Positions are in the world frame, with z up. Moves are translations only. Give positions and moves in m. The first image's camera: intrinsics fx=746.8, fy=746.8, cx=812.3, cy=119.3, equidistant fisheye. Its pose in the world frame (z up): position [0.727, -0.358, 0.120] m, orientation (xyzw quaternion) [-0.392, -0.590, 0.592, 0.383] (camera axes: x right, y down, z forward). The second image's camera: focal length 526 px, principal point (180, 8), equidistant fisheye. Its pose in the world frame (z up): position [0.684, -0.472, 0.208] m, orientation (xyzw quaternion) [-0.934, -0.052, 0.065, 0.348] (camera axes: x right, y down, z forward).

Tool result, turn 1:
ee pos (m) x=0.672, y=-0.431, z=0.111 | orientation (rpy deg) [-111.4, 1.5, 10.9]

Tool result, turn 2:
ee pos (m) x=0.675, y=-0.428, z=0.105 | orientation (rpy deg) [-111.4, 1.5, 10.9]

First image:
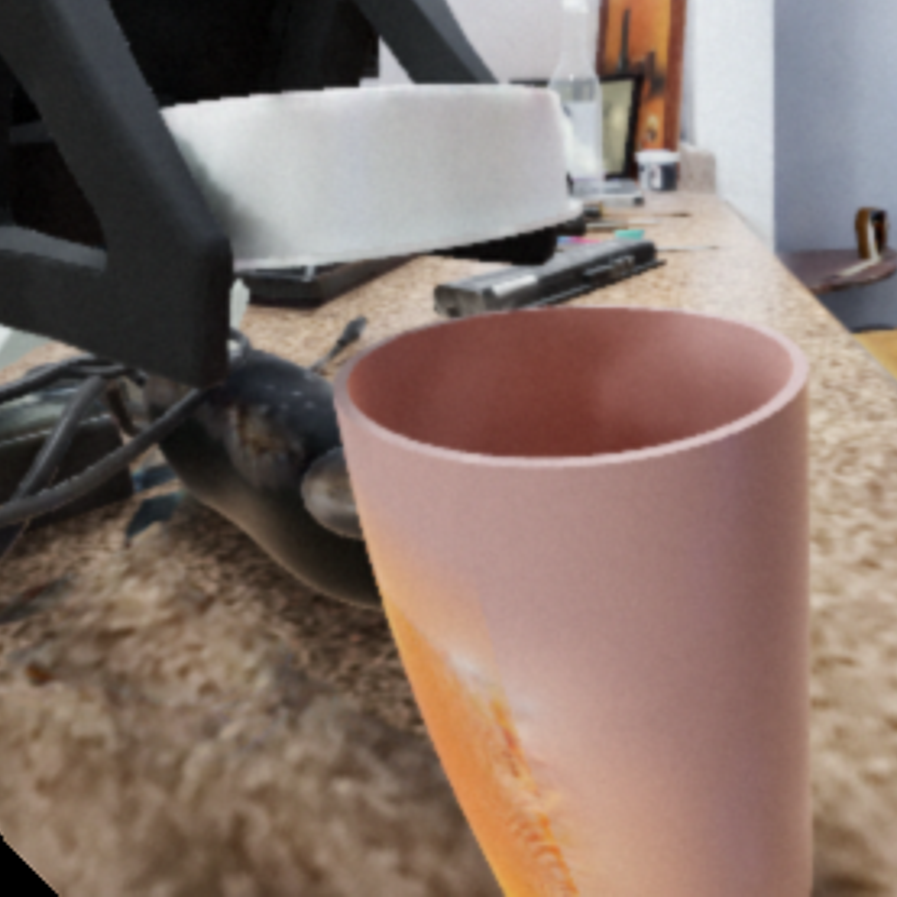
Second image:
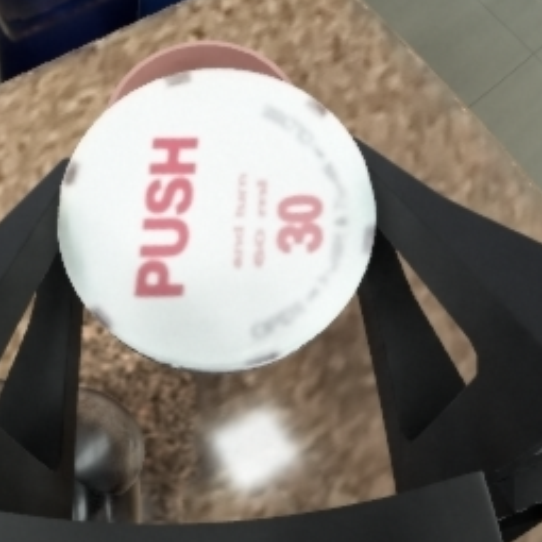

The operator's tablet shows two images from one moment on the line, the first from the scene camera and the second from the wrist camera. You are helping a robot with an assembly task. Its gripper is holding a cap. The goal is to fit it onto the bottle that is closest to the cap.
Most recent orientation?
[-111.4, 1.5, 10.9]
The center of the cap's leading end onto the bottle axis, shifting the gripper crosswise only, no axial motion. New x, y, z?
x=0.668, y=-0.398, z=0.105
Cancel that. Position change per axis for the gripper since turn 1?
x=0.003, y=0.003, z=-0.006
